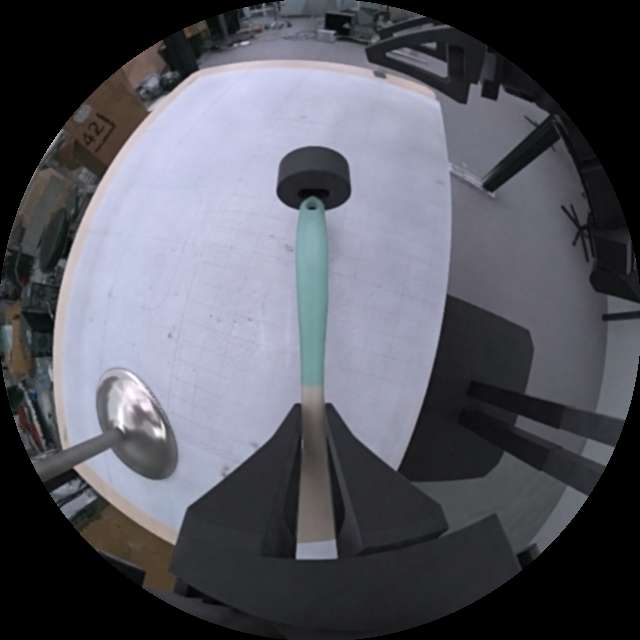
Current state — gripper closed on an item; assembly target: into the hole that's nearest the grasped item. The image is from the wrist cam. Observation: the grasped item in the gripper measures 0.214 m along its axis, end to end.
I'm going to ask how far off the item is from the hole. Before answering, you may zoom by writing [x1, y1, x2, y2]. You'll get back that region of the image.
[250, 160, 390, 300]
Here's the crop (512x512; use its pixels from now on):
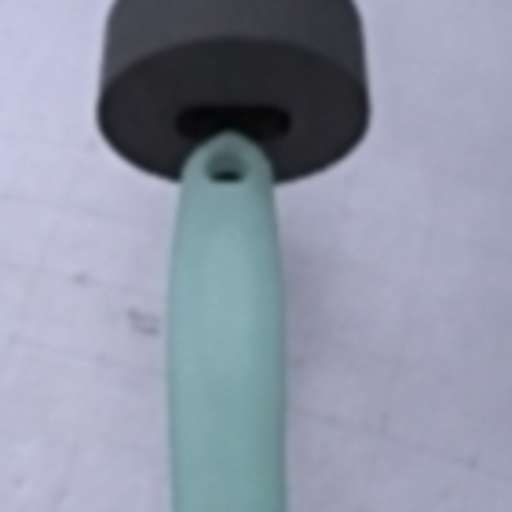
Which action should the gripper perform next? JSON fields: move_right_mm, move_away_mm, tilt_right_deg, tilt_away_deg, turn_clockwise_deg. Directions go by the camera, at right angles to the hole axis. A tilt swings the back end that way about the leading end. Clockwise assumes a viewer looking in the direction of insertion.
{"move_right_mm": 0.7, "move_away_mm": -0.3, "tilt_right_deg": 0, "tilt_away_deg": 7, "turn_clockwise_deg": 0}
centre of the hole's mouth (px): [233, 123]
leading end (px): [229, 143]
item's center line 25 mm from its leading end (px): [229, 261]
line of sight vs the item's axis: 49°
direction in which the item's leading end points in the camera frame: [-0.02, -0.99, 0.17]
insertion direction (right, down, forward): [-0.01, -1.00, 0.05]
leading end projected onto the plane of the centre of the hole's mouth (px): [229, 124]
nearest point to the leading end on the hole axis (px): [233, 142]
